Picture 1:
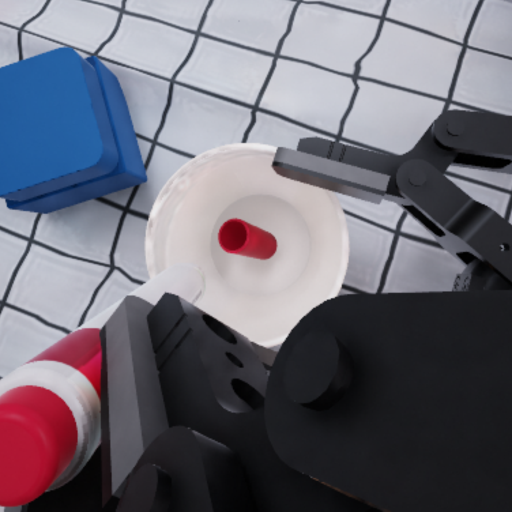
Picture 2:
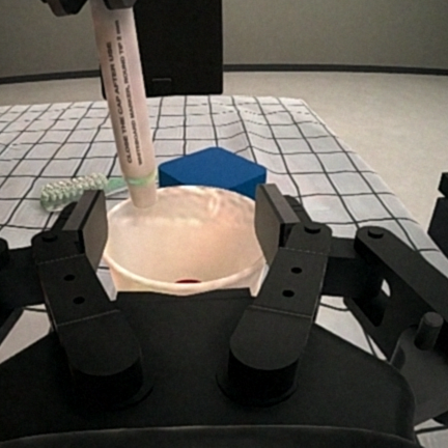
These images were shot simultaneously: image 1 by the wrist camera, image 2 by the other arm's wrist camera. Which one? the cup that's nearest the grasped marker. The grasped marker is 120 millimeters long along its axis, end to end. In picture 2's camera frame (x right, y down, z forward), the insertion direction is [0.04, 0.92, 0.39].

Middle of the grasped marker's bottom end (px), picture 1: [190, 278]
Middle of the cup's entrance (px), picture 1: [244, 243]
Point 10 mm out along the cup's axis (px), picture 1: [241, 243]
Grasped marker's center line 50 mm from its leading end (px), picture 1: [156, 311]
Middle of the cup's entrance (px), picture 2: [186, 227]
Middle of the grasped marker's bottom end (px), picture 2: [144, 201]
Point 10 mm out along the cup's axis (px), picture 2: [186, 206]
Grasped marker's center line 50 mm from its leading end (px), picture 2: [125, 94]
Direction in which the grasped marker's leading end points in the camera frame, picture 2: [0.13, 0.89, 0.44]
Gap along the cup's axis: 4.7 mm
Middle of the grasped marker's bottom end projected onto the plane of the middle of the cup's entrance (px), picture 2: [145, 210]
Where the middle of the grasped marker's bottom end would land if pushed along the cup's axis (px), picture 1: [192, 277]
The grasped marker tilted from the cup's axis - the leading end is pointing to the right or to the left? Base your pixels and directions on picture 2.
Right
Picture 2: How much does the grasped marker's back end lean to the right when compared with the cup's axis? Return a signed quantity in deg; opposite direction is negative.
-5
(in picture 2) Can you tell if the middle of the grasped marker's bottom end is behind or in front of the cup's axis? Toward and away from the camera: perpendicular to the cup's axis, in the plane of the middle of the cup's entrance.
Behind
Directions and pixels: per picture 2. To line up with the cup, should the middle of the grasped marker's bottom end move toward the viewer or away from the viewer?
Toward
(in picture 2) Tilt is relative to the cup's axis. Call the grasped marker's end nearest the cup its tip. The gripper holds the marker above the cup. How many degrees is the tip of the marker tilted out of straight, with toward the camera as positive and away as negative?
-3°
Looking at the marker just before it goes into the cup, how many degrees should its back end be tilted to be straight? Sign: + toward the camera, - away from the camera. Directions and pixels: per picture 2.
-3°
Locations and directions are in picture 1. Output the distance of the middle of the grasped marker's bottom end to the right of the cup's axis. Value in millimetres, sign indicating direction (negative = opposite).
-19.1
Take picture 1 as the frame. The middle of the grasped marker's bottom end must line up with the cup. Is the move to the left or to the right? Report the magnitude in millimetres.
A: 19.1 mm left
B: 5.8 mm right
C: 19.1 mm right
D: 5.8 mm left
C
